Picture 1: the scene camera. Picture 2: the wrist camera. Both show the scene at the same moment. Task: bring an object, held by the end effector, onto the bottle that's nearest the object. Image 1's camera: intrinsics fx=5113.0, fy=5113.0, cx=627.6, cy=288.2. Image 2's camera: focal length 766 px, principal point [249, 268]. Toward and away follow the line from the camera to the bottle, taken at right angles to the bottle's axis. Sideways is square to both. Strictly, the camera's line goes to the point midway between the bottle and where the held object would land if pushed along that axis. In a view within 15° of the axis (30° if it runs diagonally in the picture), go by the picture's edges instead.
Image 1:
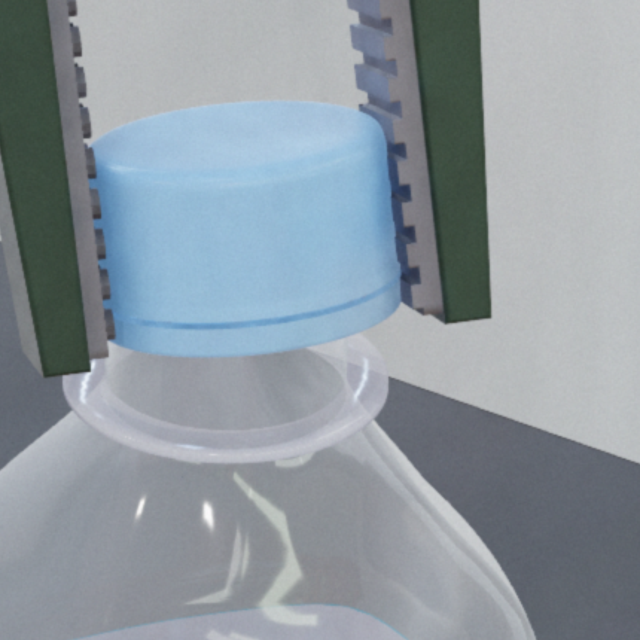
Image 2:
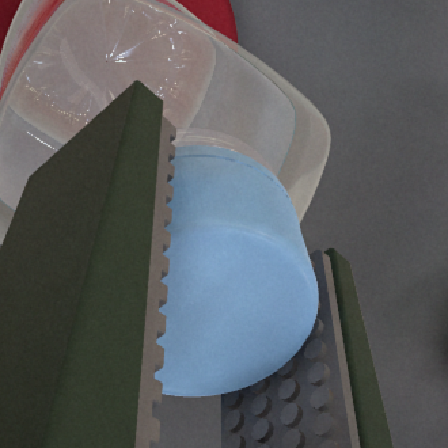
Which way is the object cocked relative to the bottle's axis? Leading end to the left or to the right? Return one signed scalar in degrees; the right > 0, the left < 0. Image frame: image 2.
10

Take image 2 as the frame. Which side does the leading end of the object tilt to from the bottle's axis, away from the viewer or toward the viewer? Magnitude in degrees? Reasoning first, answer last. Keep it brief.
Leading end at [192, 237]
10 mm back along its center line: [199, 278]
If it were straight, that would be at [206, 264]
The difference has a component of 10.0 px away from the viewer
At about 6.34 px/mm, that's 10.0 / 6.34 = 1.6 mm
Its back end leans asin(1.6 / 10) = 9° that way, so its leading end points toward the viewer
Final answer: toward, 9 degrees

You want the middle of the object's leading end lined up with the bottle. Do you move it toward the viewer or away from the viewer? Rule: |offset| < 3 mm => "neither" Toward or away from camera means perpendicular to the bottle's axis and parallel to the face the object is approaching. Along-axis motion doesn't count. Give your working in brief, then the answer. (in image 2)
Image 2: leading end at [192, 237], bottle at [188, 232]
Image 1: leading end at [249, 313], bottle at [225, 371]
Let g be the gap along the axis, d the offset away from image 2's camera, and s the offset to the right in image 2
s ≈ 0.2 mm
In image 2 it looks 0.9 mm out along the axis: 0.42 g + 0.91 d = 0.9
In image 1 it looks 6.0 mm out along the axis: 0.88 g + 0.12 d - 0.47 s = 6.0
Solving: g = 7.2 mm, d = -2.4 mm
Final answer: neither
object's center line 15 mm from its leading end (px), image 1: [236, 172]
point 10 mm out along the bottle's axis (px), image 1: [227, 285]
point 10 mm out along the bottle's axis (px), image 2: [201, 258]
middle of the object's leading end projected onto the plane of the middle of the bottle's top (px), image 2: [183, 219]
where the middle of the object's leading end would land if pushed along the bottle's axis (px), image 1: [248, 375]

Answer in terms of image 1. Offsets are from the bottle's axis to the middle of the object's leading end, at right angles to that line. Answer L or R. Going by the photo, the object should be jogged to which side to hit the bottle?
L
